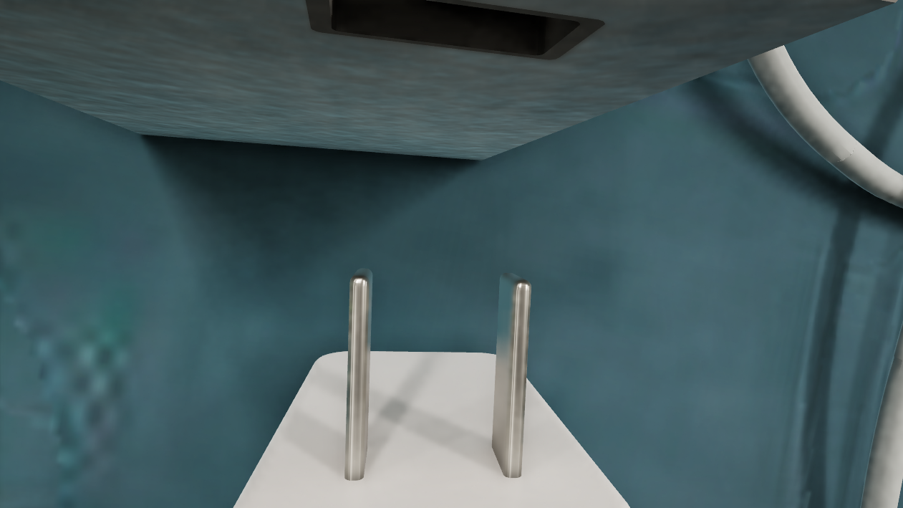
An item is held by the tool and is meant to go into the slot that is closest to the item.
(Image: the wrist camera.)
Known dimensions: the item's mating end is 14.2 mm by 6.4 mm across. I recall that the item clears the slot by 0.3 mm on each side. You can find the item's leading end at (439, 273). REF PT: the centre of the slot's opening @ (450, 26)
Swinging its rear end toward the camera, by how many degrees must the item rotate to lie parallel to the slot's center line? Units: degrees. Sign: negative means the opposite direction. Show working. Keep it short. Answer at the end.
Leading end at (439, 273)
10 mm back along its center line: (435, 391)
If it were straight, that would be at (434, 391)
The difference has a component of 0.0 px toward the camera
At about 3.9 px/mm, that's 0.0 / 3.9 = 0.0 mm
Its rear end leans asin(0.0 / 10) = 0° that way
Answer: 0
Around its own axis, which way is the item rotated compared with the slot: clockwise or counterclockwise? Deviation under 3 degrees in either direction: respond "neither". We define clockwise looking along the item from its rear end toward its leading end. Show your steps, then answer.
Across its leading end, its midline runs from (352, 271) to (523, 276)
Matched to the slot, that would run from (352, 272) to (521, 275)
So it's rolled about 6° counterclockwise
Answer: counterclockwise
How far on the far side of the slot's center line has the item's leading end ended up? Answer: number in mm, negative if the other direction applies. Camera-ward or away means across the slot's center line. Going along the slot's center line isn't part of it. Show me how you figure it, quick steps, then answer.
Leading end at (439, 273), slot at (450, 26)
Gap along the axis ≈ 16.7 mm
Pushed straight in, it lands at (449, 67)
Its miss has a component of 39.8 px away from the camera
Scale that way ≈ 4.42 px/mm
Offset = 39.8 / 4.42 = 9.0 mm
Answer: 9.0
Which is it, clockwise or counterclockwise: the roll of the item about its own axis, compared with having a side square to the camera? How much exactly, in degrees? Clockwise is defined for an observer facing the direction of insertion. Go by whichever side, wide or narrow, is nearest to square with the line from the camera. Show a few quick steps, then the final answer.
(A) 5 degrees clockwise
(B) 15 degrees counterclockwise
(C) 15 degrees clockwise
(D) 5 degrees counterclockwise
Across its leading end, its midline runs from (352, 271) to (523, 276)
Square to the camera, that would run from (353, 270) to (525, 277)
So it's rolled about 5° clockwise
Answer: A
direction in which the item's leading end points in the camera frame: [0.04, -1.00, -0.07]
